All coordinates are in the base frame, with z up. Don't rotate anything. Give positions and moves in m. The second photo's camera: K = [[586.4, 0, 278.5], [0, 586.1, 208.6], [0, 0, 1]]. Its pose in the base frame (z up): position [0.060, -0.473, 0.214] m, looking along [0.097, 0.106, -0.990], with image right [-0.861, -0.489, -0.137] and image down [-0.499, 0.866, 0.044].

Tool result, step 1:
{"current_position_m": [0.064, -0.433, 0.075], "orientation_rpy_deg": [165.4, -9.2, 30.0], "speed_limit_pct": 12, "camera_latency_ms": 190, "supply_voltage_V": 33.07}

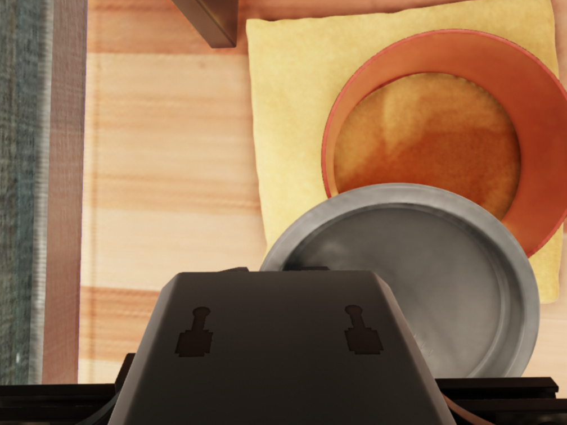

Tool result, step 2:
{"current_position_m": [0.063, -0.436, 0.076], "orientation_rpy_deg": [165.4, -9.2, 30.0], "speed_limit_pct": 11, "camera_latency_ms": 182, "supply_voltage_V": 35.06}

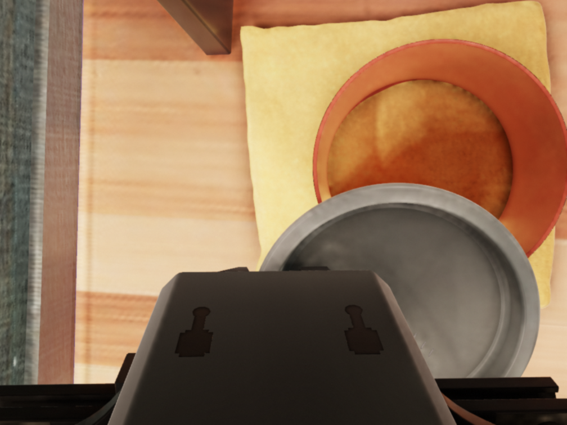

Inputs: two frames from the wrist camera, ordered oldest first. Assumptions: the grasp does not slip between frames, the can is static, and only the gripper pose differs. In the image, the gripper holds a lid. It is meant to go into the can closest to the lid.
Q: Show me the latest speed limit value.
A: 11%

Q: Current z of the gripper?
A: 0.076
